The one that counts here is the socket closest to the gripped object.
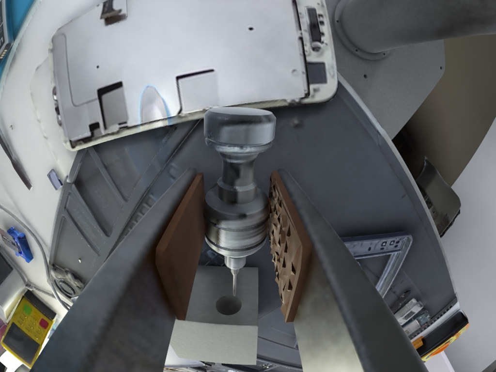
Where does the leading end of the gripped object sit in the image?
(234, 295)
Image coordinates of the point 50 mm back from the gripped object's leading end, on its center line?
(236, 221)
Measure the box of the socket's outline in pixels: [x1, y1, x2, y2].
[215, 295, 241, 315]
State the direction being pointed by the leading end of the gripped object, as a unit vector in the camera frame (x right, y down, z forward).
[-0.06, 0.89, 0.45]
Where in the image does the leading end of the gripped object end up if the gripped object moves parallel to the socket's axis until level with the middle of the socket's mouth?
(234, 302)
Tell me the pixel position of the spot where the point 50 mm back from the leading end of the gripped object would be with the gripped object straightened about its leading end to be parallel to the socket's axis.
(228, 217)
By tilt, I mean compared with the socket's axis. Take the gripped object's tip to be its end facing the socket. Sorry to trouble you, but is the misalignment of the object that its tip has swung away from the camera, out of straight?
Yes
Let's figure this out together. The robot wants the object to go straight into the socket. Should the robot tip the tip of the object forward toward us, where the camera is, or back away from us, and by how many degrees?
Forward toward us, 4.4 degrees.
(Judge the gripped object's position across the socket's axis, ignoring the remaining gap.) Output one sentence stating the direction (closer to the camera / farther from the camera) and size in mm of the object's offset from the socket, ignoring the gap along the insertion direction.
The object is 1.2 mm farther from the camera.
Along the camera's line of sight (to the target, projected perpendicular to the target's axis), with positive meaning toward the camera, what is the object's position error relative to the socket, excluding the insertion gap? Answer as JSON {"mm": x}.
{"mm": -1.2}
